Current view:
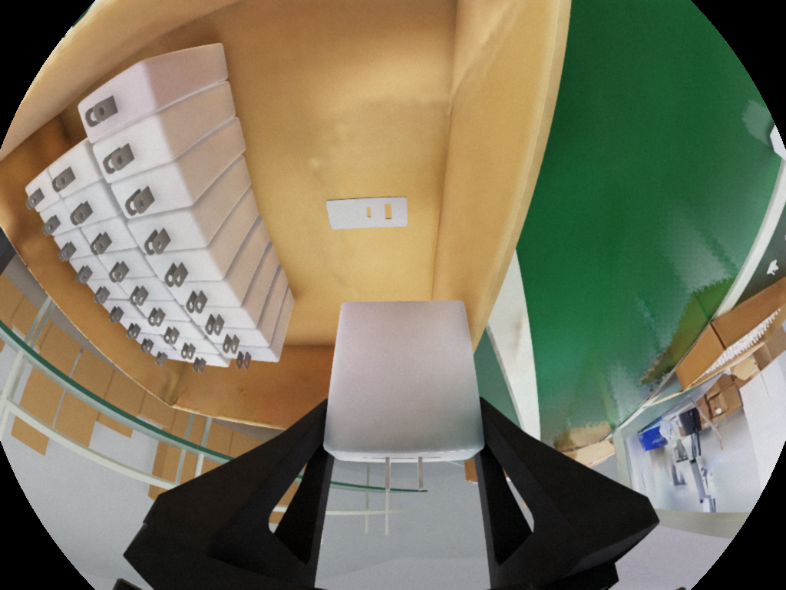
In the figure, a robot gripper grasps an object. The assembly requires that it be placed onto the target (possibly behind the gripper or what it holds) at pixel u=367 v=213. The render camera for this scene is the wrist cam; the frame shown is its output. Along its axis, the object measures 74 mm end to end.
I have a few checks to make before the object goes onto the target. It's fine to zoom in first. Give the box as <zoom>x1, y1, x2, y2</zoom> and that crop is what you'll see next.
<zoom>190, 40, 650, 500</zoom>
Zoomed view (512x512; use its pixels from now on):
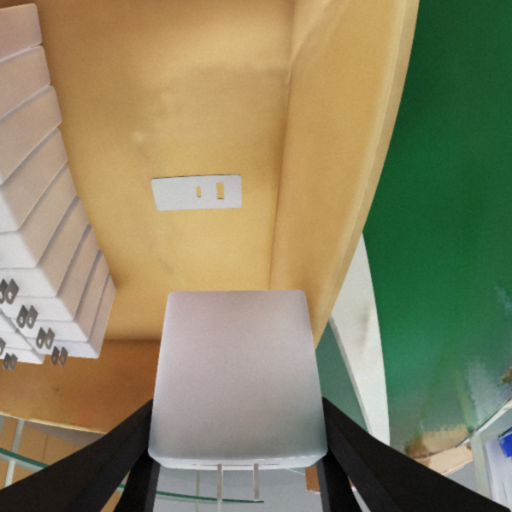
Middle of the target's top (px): [196, 193]
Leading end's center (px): [236, 310]
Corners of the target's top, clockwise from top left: [149, 178], [241, 174], [241, 208], [156, 211]
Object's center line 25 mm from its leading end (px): [237, 364]
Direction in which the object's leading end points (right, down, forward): [0.01, -0.76, 0.65]
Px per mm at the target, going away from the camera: 1.4
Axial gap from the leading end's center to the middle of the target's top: 7.73 cm
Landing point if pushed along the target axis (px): [234, 200]
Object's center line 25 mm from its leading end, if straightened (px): [237, 365]
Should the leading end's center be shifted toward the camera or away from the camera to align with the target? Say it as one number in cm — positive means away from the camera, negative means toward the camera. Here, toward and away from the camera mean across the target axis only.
-0.38
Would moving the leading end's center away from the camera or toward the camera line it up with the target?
Toward
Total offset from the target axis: 2.22 cm
